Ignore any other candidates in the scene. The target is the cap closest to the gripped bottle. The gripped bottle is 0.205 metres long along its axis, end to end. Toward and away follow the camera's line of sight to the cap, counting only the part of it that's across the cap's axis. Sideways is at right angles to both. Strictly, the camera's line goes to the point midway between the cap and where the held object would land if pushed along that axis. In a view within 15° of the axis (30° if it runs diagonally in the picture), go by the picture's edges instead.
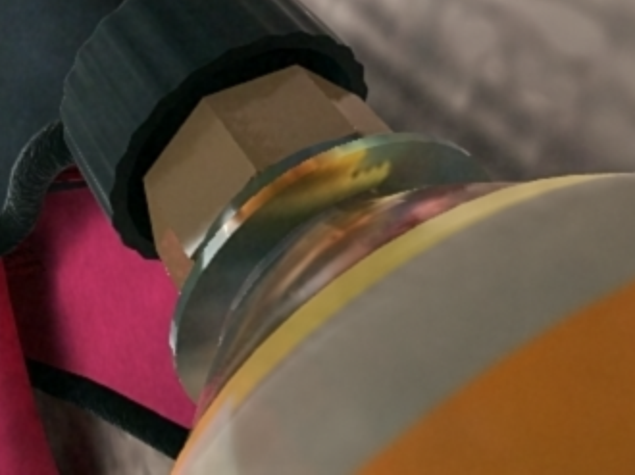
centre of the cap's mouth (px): (246, 154)
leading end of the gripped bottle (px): (258, 172)
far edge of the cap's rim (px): (289, 208)
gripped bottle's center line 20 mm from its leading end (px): (360, 312)
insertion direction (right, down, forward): [-0.49, -0.54, 0.68]
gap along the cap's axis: 3 mm
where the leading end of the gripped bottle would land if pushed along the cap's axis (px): (245, 156)
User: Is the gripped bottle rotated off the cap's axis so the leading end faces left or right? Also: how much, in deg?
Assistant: 2° right
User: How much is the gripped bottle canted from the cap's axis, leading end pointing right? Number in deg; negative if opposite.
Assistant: 2
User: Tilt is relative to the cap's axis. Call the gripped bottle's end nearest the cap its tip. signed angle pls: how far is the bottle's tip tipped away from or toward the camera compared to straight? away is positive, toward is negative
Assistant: +8°
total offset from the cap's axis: 0 mm
